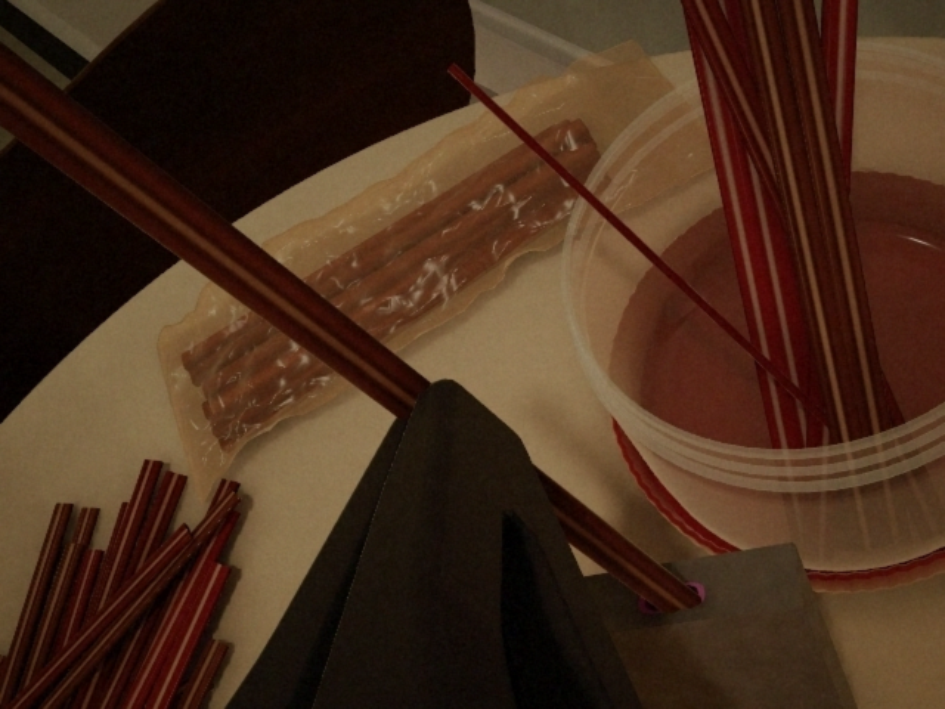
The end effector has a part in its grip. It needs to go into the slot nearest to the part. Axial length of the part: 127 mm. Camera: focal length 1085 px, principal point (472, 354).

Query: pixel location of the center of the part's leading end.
(681, 604)
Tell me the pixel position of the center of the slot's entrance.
(671, 598)
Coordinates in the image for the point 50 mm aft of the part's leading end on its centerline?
(473, 445)
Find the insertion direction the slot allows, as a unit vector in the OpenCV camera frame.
[0.40, 0.69, 0.60]
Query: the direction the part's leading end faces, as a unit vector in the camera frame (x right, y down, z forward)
[0.58, 0.49, 0.65]
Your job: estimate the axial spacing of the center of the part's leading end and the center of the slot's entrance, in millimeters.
1.2 mm
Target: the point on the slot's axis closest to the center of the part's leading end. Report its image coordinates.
(668, 593)
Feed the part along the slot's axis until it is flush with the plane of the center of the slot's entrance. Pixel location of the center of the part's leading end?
(683, 609)
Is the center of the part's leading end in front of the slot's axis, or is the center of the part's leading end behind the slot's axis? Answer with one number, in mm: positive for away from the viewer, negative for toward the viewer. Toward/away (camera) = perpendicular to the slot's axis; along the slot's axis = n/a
-2.6
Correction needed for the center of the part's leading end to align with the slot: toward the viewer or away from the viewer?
away
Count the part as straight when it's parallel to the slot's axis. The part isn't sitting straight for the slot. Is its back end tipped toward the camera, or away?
Toward
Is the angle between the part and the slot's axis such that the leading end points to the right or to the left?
right
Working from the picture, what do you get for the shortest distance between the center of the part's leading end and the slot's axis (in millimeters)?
2.8 mm
